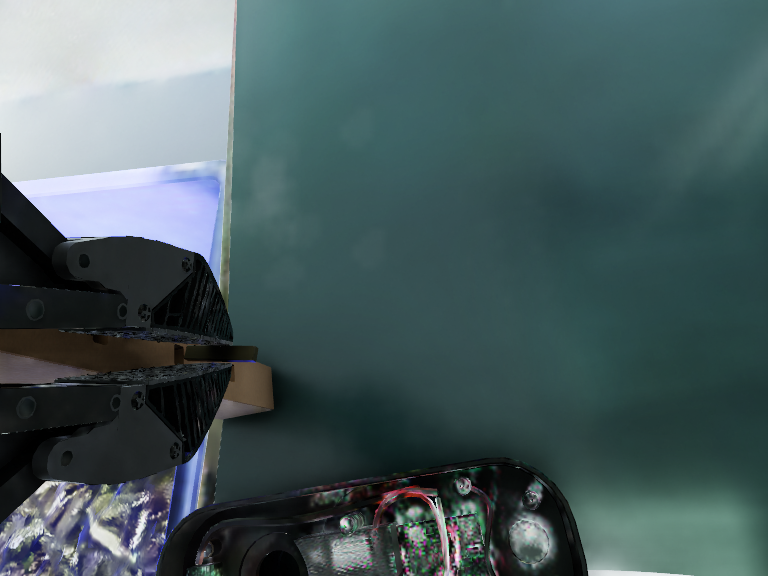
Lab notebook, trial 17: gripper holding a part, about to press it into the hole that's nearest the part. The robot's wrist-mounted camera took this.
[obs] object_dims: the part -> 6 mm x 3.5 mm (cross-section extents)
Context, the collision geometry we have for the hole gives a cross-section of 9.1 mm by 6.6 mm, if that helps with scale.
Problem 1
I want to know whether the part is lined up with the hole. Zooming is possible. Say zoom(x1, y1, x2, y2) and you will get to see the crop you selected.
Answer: zoom(150, 280, 270, 400)
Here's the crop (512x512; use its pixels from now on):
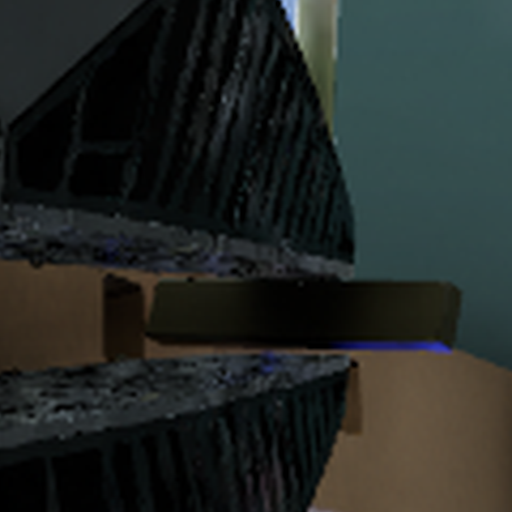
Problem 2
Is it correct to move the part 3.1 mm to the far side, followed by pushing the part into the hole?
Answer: Not yet. Tilt the part's rear end 11° toward the top of the picture and 2° to the far side, pivoting on its leading end. Twist it 5° counterclockwise, as seen from its rear end. Then make that move, and slide it straight in.
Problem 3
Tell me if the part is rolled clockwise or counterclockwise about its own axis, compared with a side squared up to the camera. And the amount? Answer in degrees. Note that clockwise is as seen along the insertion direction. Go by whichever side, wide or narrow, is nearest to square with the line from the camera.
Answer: Can't tell exactly from this view: probably between 37° clockwise and 9° clockwise. A closer look or another angle would help.
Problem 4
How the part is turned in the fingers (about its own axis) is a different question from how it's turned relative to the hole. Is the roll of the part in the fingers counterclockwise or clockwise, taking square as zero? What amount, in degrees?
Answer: Unclear from this view: probably between 21° clockwise and 8° counterclockwise. I'd look again from closer, or from another side.
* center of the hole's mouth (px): (124, 323)
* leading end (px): (158, 312)
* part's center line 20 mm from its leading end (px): (352, 314)
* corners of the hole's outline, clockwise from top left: (103, 271), (143, 285), (144, 375), (103, 363)
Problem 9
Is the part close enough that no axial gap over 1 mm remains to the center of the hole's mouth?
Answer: no
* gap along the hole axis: 5.6 mm
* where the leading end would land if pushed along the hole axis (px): (105, 323)
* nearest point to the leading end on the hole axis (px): (176, 312)
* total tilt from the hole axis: 12°
